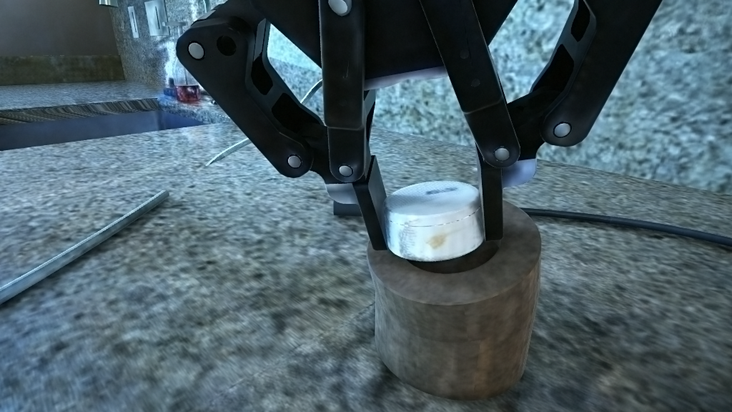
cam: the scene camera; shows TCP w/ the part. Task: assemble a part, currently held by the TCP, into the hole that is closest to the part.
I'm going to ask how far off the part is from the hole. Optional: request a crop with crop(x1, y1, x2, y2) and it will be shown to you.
crop(310, 130, 540, 360)
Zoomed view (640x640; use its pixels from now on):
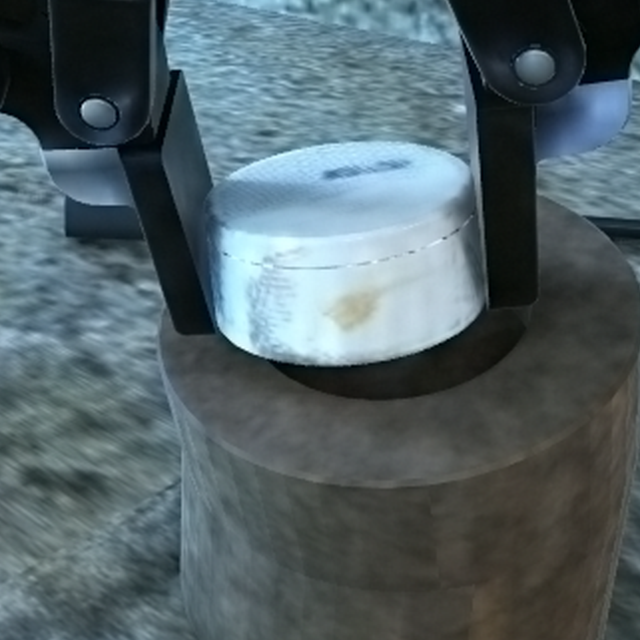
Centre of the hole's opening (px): [386, 302]
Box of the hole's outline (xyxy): [250, 220, 532, 399]
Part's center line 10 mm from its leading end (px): [341, 240]
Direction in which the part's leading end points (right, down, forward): [0.17, 0.92, 0.35]
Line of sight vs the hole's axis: 50°
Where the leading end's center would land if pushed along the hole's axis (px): [352, 323]

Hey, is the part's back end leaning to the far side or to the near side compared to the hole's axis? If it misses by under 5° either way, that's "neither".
Far side

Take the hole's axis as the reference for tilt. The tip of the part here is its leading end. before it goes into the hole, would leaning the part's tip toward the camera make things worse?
yes

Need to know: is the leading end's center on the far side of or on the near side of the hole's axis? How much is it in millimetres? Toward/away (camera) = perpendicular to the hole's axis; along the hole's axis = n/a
4.3 mm to the near side

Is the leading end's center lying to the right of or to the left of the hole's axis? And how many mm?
5.8 mm left

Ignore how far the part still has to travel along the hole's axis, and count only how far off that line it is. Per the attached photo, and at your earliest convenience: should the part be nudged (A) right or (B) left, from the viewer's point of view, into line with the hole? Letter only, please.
A

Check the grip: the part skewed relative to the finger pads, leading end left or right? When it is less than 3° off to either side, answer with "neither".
neither

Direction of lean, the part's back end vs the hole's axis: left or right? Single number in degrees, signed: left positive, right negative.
-1
